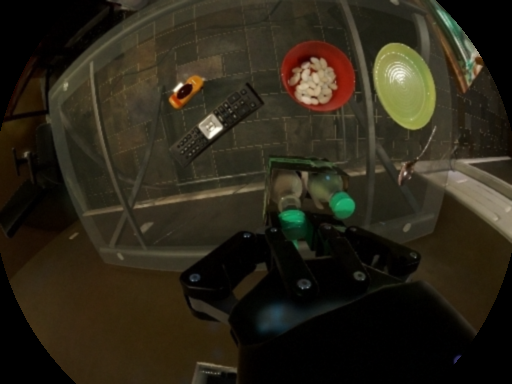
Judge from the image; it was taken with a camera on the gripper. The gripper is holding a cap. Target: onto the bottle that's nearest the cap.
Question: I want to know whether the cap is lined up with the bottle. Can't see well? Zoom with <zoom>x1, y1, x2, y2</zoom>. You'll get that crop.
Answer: <zoom>240, 150, 340, 250</zoom>
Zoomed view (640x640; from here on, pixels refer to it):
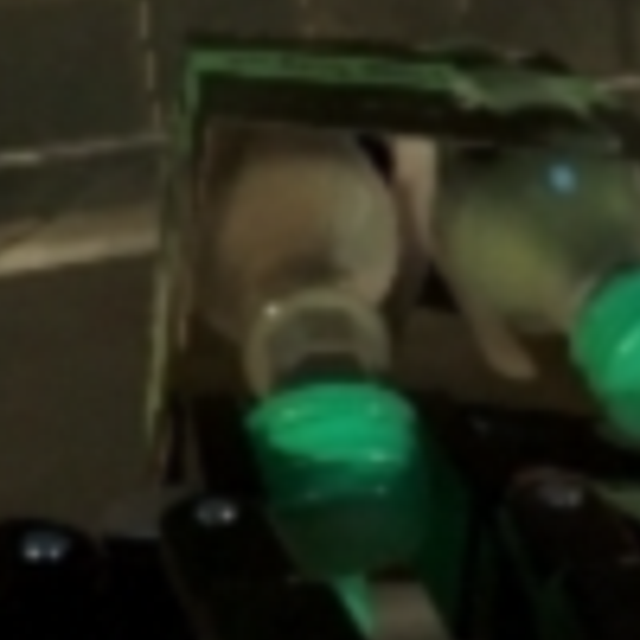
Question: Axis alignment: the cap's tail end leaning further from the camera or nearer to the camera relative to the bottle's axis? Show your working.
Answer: If it were straight, the cap would be seen about 32° from end-on
It's seen about 59° from end-on
Its tail end leans 59 - 32 = 27° further from the camera, so its leading end points nearer to the camera
Answer: further
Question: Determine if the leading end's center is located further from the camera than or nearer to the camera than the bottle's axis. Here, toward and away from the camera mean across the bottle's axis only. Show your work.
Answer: Leading end at (324,433), bottle at (327,396)
Gap along the axis ≈ 28.4 mm
Pushed straight on, it lands at (303,341)
Its miss has a component of 59.4 px nearer to the camera
Scale that way ≈ 5.41 px/mm
Offset = 59.4 / 5.41 = 11.0 mm
Answer: nearer
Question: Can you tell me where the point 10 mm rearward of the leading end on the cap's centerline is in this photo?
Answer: (332,496)
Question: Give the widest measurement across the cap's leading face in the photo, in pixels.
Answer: 186
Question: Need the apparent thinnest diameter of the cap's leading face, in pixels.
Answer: 96
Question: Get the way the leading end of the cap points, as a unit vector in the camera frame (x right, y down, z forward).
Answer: [0.00, -0.77, 0.64]
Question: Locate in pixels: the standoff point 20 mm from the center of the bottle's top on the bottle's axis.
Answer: (342,462)
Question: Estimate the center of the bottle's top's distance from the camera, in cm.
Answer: 19.1 cm
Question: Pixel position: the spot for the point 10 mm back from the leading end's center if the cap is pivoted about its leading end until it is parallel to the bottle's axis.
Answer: (333,472)
